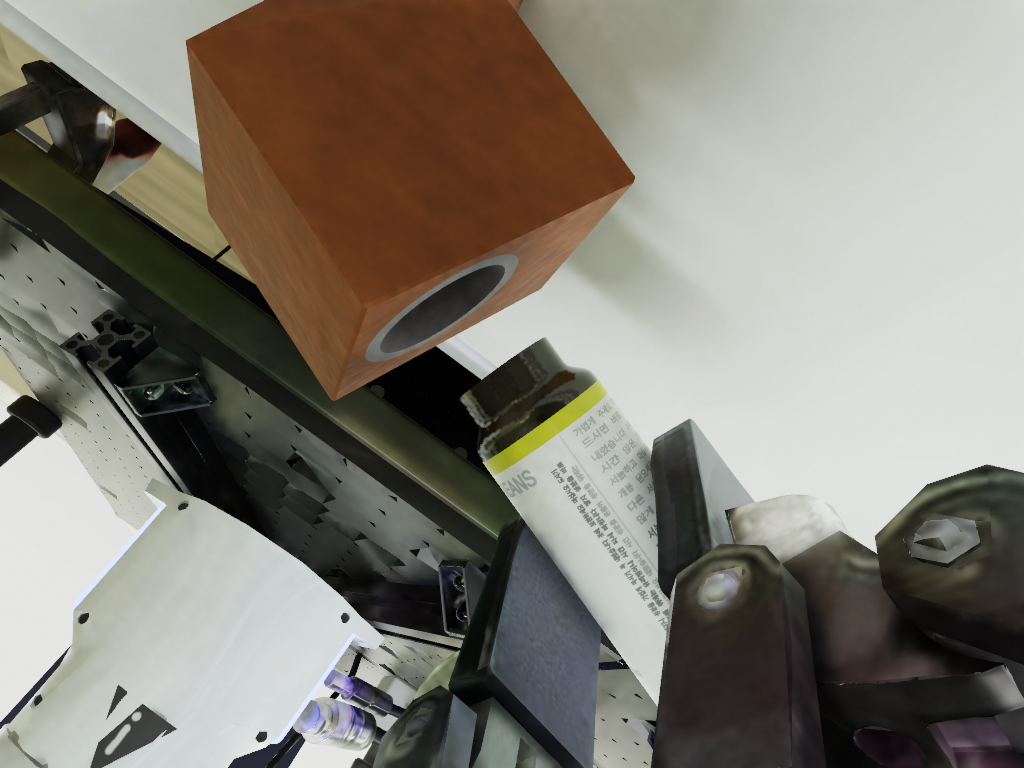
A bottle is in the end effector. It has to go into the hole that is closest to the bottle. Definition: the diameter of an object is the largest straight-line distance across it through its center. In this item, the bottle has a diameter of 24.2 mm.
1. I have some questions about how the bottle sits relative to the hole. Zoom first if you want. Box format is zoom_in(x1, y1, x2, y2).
zoom_in(210, 140, 710, 640)
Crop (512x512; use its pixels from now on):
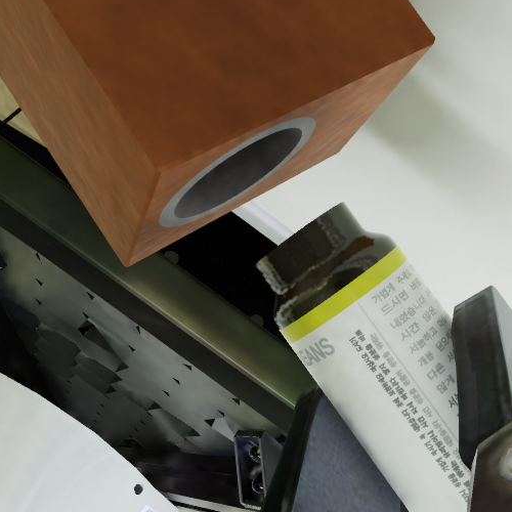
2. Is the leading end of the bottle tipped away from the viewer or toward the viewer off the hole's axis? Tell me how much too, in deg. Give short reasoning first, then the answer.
Leading end at x=299, y=233
30 mm back along its center line: x=406, y=380
If it were straight, that would be at x=402, y=384
The difference has a component of 1.3 px away from the viewer
At about 1.13 px/mm, that's 1.3 / 1.13 = 1.2 mm
Its back end leans asin(1.2 / 30) = 2° that way, so its leading end points toward the viewer
So: toward, 2 deg
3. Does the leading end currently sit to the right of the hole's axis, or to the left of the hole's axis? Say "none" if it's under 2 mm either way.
right
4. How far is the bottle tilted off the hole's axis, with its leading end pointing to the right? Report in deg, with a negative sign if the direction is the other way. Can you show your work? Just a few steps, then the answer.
Leading end at x=299, y=233
30 mm back along its center line: x=406, y=380
If it were straight, that would be at x=402, y=384
The difference has a component of 5.1 px to the right
At about 6.08 px/mm, that's 5.1 / 6.08 = 0.8 mm
Its back end leans asin(0.8 / 30) = 2° that way, so its leading end points to the left
So: -2
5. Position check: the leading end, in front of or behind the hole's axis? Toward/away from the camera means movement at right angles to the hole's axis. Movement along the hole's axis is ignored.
in front
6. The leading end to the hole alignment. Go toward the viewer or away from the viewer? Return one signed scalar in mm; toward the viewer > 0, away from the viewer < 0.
-2.8
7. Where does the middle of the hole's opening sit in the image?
x=239, y=174
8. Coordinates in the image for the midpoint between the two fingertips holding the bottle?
x=420, y=384
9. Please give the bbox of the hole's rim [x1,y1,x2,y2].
[174, 127, 302, 218]
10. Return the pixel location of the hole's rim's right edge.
x=302, y=132
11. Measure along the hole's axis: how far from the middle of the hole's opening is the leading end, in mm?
14.7 mm
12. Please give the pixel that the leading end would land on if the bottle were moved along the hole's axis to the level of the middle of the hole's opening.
x=250, y=162
